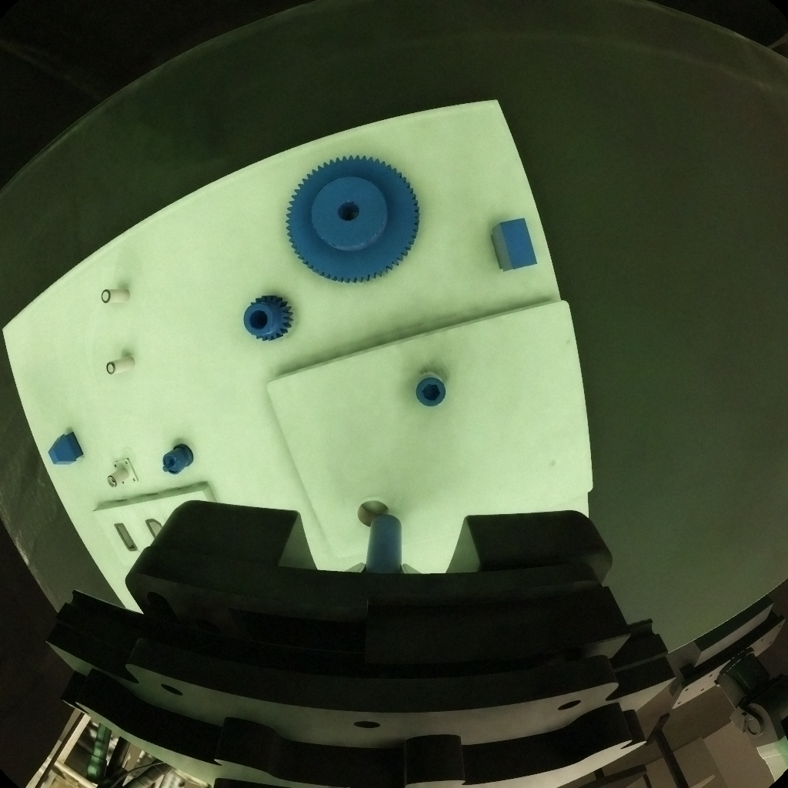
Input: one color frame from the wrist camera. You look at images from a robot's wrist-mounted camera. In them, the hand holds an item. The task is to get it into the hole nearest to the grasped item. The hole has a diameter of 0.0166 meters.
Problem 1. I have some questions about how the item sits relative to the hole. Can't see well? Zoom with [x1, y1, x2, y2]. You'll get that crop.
[330, 480, 440, 590]
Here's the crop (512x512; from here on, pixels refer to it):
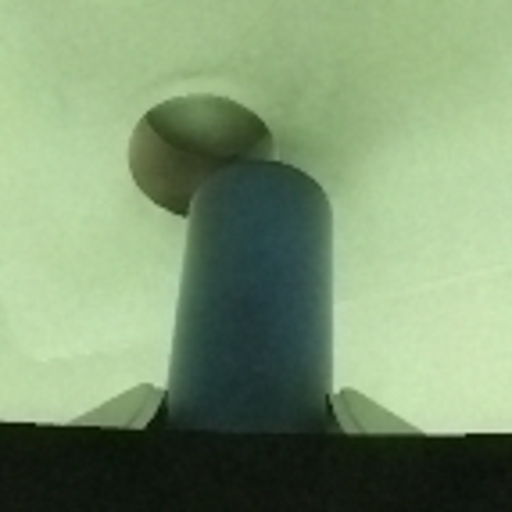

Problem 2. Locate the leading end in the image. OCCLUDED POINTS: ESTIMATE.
(261, 217)

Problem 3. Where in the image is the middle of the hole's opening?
(202, 158)

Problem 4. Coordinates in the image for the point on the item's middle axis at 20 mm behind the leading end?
(254, 323)

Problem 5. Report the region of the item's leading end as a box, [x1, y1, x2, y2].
[188, 157, 332, 275]

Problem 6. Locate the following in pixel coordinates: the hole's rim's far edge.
(197, 219)

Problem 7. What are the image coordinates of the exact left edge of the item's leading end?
(188, 210)

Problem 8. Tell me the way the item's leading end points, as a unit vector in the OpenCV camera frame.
[0.02, -0.22, 0.97]

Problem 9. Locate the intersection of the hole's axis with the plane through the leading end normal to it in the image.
(198, 186)

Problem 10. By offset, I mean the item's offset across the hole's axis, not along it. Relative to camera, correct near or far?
Near

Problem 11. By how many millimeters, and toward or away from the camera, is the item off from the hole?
3.4 mm away from the camera.

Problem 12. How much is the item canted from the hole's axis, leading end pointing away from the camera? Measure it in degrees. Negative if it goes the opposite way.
1
